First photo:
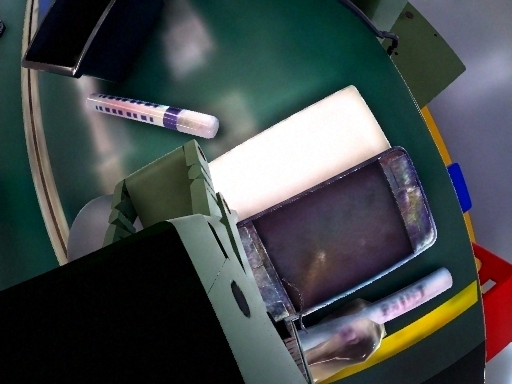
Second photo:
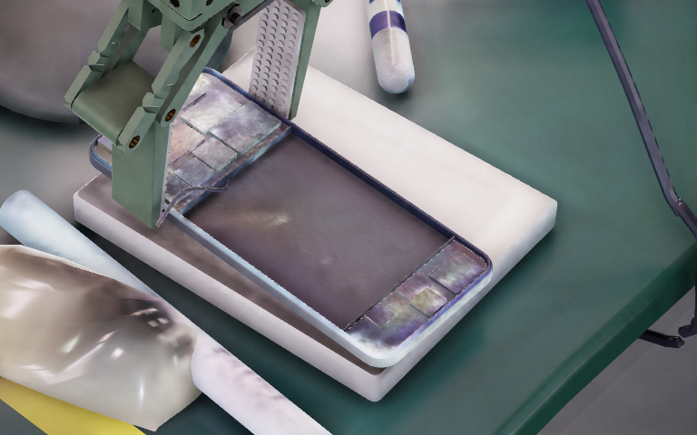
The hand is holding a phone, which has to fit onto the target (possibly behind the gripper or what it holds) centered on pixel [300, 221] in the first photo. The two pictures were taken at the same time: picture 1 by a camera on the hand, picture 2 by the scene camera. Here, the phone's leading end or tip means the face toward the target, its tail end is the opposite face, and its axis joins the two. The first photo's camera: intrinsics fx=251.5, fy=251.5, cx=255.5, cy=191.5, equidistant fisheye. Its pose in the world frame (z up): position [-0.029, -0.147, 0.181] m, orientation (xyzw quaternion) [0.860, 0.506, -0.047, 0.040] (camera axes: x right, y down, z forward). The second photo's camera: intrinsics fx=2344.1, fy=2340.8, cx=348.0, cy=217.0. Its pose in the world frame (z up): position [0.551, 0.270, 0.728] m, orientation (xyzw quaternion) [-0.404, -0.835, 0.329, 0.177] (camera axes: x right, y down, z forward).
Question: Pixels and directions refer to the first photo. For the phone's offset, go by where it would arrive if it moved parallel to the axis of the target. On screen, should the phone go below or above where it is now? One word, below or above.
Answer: above
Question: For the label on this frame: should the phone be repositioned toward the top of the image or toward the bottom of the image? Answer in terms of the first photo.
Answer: Top
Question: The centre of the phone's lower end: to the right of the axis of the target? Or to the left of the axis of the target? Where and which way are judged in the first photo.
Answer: right
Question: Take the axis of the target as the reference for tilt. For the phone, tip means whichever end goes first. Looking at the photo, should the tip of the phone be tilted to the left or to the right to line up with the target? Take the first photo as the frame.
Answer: To the right.
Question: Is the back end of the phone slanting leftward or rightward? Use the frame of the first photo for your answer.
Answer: It slants rightward.
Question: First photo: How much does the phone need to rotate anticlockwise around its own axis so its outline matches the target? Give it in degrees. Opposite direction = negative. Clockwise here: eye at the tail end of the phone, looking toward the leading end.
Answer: 3
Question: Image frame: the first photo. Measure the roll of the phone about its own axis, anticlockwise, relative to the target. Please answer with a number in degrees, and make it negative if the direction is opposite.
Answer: -3
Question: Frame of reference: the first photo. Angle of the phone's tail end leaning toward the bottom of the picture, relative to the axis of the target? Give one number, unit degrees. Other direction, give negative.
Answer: -1
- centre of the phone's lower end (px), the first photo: [315, 249]
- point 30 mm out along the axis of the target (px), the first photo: [303, 229]
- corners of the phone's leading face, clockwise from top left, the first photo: [177, 249], [399, 143], [435, 239], [226, 338]
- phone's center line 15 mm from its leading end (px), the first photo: [319, 254]
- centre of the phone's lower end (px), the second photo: [287, 215]
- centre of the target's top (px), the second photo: [315, 197]
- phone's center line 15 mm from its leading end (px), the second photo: [288, 191]
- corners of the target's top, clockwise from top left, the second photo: [70, 194], [262, 38], [559, 200], [377, 381]
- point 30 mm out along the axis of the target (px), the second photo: [317, 147]
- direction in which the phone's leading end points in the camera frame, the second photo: [-0.06, 0.67, 0.74]
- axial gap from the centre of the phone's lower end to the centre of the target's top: 5.7 mm
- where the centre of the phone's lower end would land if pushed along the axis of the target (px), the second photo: [287, 224]
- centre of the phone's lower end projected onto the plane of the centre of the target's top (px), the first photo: [314, 247]
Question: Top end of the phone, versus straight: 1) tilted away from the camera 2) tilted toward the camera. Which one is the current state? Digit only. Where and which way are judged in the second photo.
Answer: 2
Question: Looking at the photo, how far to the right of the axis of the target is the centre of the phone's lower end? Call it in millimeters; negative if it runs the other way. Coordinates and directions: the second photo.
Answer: -11.9
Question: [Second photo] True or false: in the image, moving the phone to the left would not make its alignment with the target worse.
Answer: False
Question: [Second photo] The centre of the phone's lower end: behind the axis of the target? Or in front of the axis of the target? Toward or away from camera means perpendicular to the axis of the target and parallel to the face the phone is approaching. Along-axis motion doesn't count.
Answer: in front
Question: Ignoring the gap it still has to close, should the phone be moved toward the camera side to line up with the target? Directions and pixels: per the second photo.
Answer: No
